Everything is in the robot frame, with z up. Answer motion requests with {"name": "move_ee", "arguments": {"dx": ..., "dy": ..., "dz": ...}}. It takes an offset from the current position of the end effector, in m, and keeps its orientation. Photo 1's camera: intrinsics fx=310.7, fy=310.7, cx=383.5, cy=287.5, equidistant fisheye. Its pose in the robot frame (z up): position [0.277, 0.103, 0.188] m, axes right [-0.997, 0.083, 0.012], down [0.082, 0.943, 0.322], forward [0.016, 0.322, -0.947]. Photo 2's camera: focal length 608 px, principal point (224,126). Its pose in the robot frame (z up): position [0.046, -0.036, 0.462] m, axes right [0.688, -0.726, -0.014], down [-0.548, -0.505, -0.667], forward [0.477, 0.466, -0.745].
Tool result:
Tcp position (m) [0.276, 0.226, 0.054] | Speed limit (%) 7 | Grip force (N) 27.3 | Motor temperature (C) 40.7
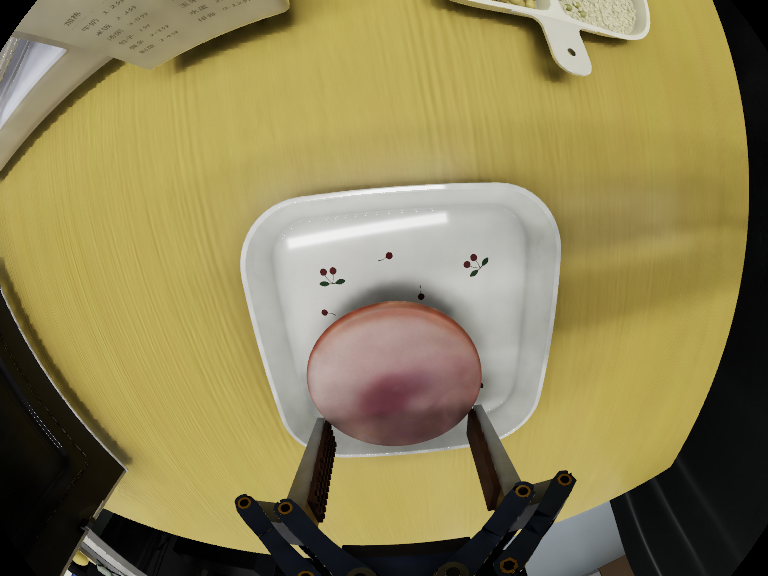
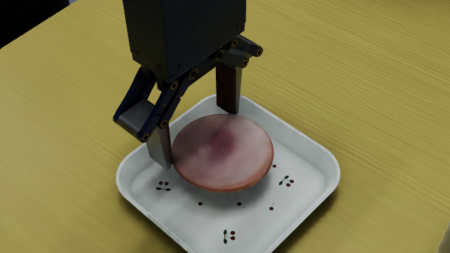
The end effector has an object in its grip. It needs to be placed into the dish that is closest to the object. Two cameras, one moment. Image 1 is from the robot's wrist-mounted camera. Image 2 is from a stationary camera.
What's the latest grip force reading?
27.3 N
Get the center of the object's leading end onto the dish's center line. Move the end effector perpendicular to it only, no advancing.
{"name": "move_ee", "arguments": {"dx": -0.009, "dy": -0.015, "dz": 0.000}}
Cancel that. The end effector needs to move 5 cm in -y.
{"name": "move_ee", "arguments": {"dx": 0.000, "dy": -0.050, "dz": 0.000}}
